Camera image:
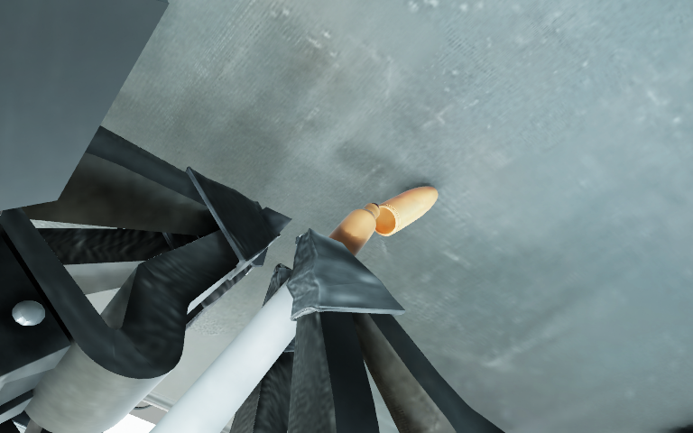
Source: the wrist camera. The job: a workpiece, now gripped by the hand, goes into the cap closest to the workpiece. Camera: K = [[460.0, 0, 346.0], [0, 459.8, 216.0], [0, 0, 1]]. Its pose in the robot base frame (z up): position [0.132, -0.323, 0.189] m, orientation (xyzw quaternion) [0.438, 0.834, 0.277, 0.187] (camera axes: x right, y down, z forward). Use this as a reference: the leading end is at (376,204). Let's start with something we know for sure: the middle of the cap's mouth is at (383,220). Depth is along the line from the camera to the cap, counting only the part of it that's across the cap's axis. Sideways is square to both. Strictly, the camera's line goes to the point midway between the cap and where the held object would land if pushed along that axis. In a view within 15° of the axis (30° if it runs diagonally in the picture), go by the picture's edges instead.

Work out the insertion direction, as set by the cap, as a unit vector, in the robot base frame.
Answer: [0.00, 0.57, -0.82]
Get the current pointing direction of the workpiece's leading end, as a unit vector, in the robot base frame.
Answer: [-0.10, 0.37, -0.92]
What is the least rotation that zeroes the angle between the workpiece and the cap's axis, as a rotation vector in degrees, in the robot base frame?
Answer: [12, -5, -3]
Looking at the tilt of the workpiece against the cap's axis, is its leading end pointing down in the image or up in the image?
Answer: Up
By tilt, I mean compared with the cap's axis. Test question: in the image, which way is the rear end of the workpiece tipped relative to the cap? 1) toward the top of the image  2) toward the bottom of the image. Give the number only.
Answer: 2
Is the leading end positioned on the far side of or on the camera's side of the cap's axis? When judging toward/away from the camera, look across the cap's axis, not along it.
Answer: Camera's side
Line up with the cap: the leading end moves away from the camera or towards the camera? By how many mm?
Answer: Away, 5.7 mm
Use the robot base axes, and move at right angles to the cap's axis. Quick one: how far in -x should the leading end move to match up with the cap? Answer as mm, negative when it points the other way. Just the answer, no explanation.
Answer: -7.4
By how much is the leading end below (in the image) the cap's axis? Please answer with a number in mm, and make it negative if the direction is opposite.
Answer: -6.8
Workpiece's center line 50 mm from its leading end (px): (313,280)
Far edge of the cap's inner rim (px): (373,226)
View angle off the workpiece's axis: 36°
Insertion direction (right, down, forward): [0.53, -0.25, 0.81]
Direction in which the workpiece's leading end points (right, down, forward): [0.43, -0.47, 0.77]
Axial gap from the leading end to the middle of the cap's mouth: 7.9 mm
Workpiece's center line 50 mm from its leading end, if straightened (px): (296,244)
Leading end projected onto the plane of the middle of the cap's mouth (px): (386,200)
